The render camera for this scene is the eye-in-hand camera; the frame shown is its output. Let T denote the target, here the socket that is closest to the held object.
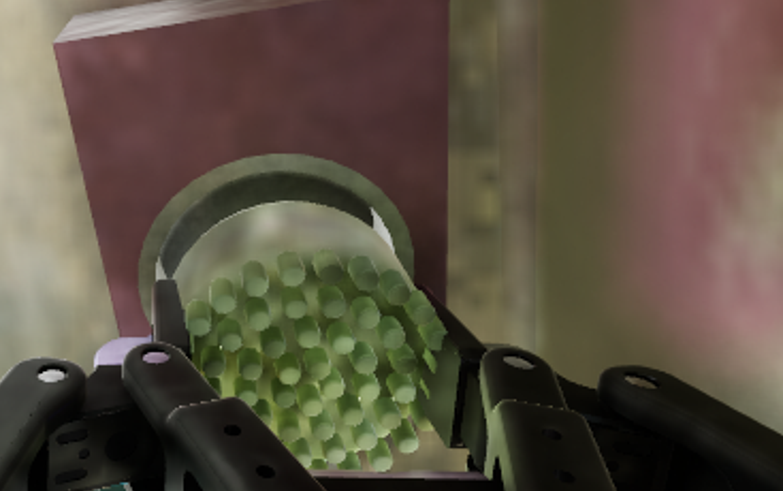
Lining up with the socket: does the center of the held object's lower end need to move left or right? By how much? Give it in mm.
left, 0.8 mm
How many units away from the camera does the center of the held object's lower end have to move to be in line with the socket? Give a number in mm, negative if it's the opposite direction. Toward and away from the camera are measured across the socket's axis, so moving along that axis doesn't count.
-4.9
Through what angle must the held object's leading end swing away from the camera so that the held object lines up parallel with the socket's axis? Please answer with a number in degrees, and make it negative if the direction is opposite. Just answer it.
1
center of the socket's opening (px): (274, 280)
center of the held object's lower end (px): (281, 297)
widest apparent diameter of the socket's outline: 241 px
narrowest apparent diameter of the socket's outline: 202 px
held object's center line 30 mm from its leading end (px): (304, 375)
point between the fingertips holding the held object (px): (283, 311)
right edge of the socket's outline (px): (395, 254)
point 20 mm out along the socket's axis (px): (286, 327)
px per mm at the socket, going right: 3.8
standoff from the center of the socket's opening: 1.0 mm
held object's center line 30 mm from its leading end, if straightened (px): (301, 375)
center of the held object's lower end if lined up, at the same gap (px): (275, 282)
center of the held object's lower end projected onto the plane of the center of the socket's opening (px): (281, 295)
